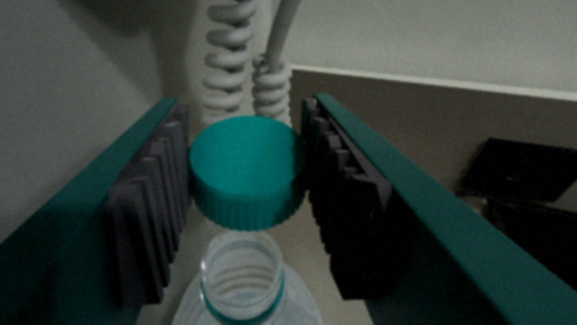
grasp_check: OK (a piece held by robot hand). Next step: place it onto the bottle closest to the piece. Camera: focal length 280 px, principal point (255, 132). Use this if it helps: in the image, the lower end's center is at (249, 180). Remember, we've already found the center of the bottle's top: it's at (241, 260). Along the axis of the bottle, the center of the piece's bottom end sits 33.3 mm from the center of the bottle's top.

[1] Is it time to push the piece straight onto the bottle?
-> No. Move the piece 3.8 mm left and 5.1 mm towards the camera. Then guide it straight on.
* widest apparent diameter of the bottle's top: 85 px
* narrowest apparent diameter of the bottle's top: 80 px
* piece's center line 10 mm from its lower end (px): (248, 154)
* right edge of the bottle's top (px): (282, 257)
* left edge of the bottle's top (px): (199, 264)
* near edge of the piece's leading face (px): (253, 231)
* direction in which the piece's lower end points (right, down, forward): [0.00, 0.78, 0.62]
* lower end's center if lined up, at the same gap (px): (235, 196)
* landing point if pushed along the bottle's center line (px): (251, 245)
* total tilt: 1°
